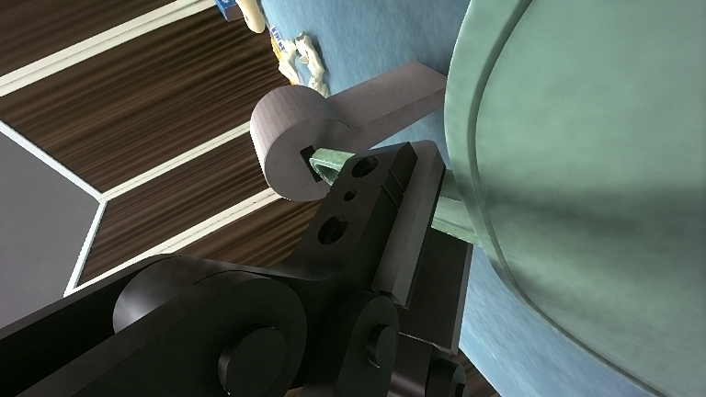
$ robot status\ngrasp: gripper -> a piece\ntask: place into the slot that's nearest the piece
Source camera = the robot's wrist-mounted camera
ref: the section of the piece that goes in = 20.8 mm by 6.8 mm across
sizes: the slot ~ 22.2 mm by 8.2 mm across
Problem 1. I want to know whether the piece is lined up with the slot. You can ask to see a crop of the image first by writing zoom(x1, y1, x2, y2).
zoom(250, 130, 350, 230)
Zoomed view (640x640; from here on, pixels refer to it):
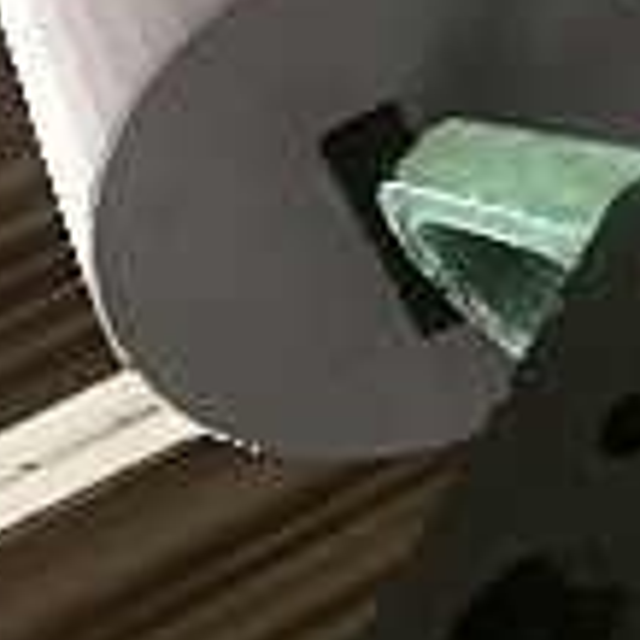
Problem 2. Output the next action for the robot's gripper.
Swing the piece's back end 20.0° to the left and 17.6° further from the camera, pivoting on its leading end. Twist it 9.4° clockwise, as seen from its back end. Move the piece 1.3 mm to the left and 0.9 mm further from the camera. Then slide it straight in.
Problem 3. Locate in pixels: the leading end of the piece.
(446, 234)
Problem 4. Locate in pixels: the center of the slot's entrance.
(419, 223)
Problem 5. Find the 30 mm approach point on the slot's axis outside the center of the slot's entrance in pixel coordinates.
(570, 486)
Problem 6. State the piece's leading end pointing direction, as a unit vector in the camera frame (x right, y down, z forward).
[-0.59, -0.24, 0.77]
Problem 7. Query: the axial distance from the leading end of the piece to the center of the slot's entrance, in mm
3.7
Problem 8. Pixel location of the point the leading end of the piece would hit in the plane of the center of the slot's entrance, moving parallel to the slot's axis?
(429, 206)
